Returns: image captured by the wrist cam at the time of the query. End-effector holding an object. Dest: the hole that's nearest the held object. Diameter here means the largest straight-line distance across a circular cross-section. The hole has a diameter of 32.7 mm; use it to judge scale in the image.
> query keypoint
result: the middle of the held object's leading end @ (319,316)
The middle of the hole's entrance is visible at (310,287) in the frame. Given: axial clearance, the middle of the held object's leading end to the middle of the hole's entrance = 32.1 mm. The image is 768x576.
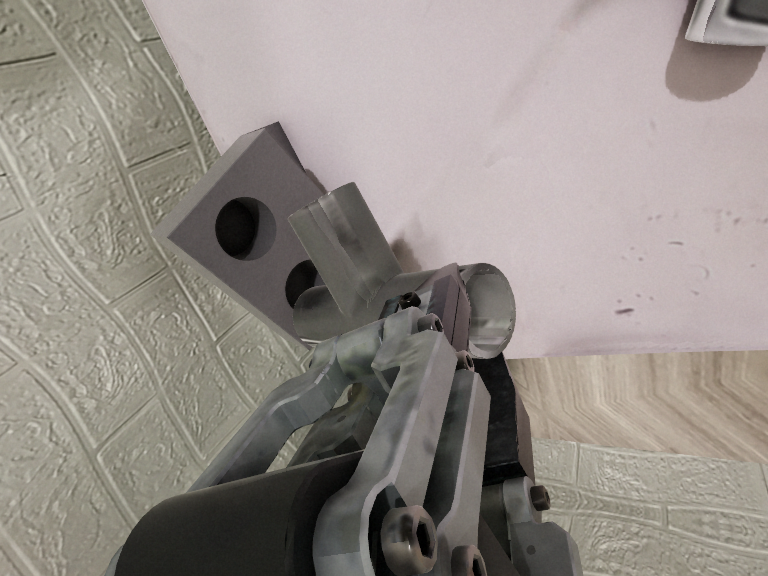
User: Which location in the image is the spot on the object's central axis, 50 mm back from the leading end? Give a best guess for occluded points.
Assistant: (380,314)
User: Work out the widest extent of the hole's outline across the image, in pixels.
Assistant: 56 px
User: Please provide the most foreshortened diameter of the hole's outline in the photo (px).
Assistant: 48 px
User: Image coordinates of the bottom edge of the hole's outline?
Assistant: (302,314)
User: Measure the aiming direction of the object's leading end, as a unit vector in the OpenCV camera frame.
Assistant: [-0.62, 0.07, 0.78]
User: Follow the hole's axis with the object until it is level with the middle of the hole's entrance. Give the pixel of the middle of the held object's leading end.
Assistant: (289,306)
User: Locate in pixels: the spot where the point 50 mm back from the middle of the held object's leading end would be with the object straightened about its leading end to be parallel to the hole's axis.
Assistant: (382,337)
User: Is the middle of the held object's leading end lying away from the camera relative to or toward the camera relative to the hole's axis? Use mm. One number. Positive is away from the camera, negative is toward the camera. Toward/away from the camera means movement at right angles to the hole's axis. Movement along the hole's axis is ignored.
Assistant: -9.5
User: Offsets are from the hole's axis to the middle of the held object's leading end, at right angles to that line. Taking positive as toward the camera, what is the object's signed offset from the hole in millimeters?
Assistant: +9.5 mm
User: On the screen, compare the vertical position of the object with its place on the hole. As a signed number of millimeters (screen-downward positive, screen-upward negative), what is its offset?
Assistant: +13.7 mm
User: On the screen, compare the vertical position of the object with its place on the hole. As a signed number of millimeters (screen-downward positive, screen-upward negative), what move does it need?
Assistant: -13.7 mm
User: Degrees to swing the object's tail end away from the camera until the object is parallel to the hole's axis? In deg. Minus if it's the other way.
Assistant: 4
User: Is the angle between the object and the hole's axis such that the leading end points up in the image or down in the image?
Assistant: Down
